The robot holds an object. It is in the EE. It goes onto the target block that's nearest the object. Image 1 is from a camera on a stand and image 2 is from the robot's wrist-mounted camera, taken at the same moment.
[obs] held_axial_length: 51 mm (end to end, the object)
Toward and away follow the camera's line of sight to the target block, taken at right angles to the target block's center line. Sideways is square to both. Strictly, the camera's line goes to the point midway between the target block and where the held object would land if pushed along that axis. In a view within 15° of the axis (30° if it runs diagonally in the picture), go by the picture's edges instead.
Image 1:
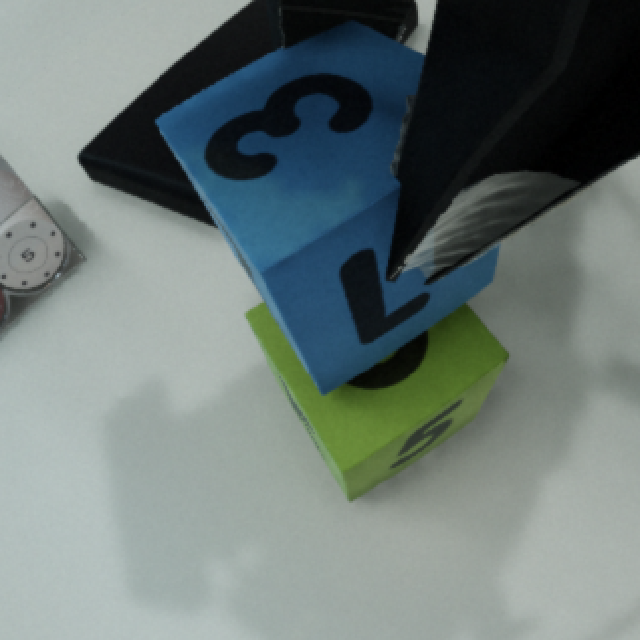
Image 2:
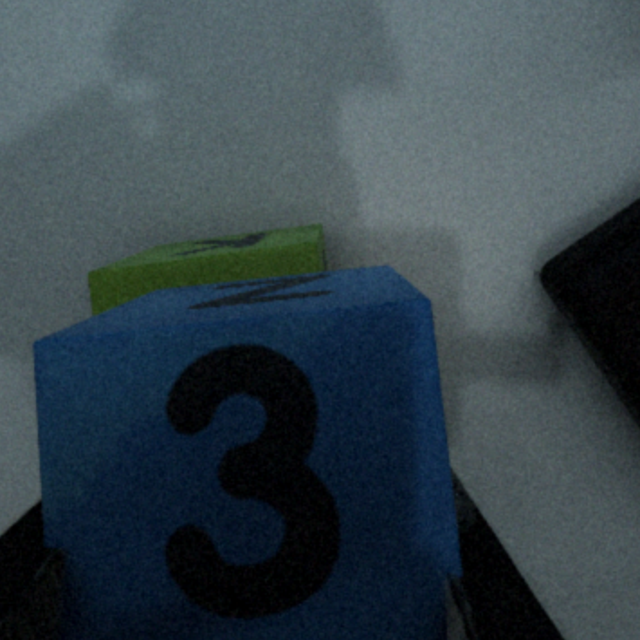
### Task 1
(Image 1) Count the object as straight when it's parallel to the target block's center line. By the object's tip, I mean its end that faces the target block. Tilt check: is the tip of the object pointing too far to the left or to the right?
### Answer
right

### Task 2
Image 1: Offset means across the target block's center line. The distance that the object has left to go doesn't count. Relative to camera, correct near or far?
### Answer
Near

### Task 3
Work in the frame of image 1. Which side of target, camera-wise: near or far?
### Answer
Far.

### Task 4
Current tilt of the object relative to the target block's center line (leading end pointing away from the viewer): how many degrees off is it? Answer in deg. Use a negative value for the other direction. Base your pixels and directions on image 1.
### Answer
1

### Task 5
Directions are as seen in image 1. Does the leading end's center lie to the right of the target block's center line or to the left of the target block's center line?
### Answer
left

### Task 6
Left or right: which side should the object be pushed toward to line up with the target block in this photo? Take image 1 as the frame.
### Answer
right

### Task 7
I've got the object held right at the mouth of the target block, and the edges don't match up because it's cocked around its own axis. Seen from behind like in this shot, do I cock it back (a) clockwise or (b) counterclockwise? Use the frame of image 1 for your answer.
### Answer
b

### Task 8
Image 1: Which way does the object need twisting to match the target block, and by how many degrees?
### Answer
Counterclockwise, 2°

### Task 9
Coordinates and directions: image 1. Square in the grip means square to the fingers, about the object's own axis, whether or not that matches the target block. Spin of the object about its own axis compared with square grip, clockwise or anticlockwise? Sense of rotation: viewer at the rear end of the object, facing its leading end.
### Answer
anticlockwise
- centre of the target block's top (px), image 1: [373, 333]
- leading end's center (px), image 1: [357, 267]
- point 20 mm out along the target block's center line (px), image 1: [371, 288]
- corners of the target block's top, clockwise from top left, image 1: [241, 312], [390, 222], [512, 354], [341, 474]
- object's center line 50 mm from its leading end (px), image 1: [316, 108]
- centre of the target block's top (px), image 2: [216, 370]
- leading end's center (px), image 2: [284, 399]
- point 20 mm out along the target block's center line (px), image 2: [193, 407]
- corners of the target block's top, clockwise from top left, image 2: [84, 271], [317, 240], [348, 471], [113, 502]
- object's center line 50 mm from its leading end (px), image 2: [251, 530]
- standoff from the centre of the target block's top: 6.2 mm
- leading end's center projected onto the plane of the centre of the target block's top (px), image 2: [287, 388]
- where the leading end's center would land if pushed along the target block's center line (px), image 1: [358, 281]

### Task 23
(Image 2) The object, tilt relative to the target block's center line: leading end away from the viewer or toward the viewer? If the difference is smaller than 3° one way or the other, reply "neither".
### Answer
away

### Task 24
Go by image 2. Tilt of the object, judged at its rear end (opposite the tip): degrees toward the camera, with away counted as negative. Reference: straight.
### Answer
4°
